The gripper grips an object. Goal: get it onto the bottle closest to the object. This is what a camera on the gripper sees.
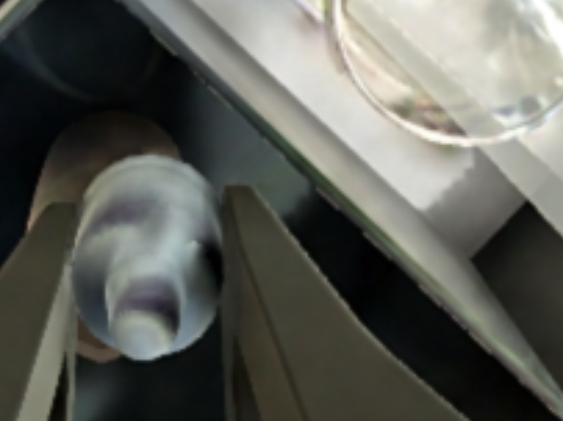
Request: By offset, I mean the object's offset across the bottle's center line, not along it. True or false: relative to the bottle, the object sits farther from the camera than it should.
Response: False
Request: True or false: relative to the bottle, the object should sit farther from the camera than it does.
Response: True
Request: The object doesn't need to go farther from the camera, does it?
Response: Yes, it does.
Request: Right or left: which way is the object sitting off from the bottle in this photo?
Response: right
